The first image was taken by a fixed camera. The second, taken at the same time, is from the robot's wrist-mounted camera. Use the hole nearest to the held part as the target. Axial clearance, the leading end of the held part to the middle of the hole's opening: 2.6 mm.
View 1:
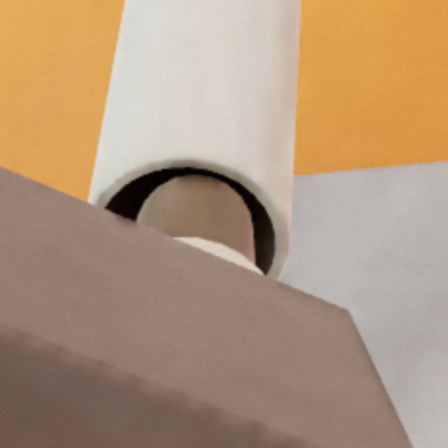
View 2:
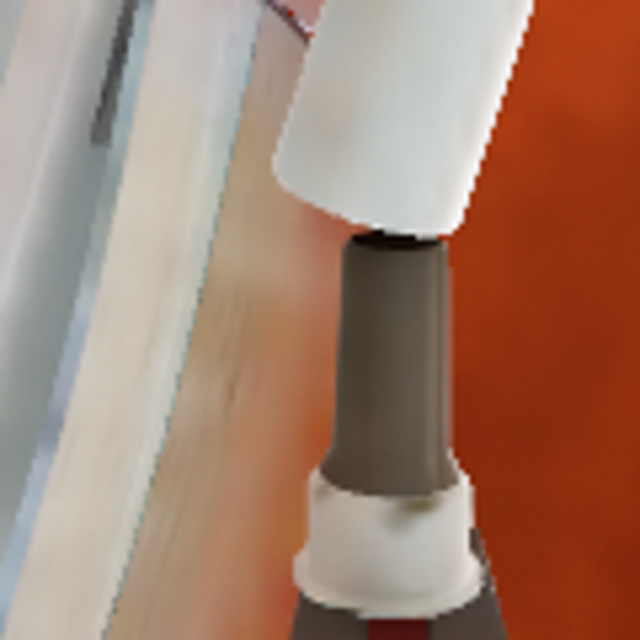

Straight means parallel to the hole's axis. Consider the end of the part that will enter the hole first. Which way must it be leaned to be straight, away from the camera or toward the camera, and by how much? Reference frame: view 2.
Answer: Toward the camera, 3°

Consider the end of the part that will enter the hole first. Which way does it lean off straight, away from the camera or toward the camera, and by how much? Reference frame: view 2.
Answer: Away from the camera, 3°

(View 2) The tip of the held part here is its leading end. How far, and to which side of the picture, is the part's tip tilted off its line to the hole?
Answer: 16° to the left

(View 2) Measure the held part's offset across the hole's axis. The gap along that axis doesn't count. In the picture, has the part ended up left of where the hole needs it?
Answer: No

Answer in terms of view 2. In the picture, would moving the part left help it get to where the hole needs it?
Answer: Yes
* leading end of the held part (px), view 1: (194, 229)
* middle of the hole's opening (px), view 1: (185, 245)
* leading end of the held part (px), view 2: (395, 239)
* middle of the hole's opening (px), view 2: (364, 195)
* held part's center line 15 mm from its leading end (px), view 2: (391, 426)
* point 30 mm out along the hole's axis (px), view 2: (256, 537)
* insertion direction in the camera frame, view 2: [0.28, -0.93, -0.22]
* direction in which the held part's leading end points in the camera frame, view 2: [0.02, -0.99, -0.14]
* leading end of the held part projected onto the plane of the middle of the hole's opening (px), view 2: (405, 208)
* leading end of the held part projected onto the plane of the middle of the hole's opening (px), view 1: (196, 208)
